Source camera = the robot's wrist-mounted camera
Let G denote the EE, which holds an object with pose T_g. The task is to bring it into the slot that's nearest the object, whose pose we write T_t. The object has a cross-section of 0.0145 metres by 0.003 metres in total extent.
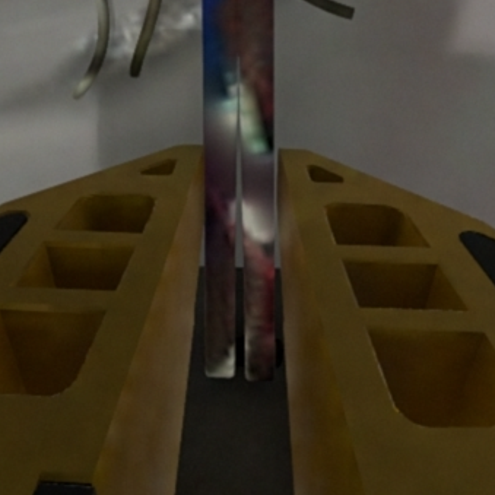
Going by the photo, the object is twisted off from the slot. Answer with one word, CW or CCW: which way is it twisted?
CCW

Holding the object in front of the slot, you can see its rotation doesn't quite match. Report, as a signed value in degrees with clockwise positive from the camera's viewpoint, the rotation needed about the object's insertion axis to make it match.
+9 degrees

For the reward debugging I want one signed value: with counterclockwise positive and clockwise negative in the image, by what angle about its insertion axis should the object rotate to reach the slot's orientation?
-9°

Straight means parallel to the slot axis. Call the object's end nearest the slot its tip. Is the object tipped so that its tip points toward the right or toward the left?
Its tip points toward the left.

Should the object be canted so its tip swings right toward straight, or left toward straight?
Right

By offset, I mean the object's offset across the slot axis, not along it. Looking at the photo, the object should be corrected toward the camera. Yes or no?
No

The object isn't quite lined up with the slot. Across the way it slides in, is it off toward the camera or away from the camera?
toward

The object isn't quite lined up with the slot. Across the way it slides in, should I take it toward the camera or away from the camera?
away

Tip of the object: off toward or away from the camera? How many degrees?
Away, 3°

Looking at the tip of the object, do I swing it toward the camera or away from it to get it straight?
Toward

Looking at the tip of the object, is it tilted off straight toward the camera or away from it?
Away
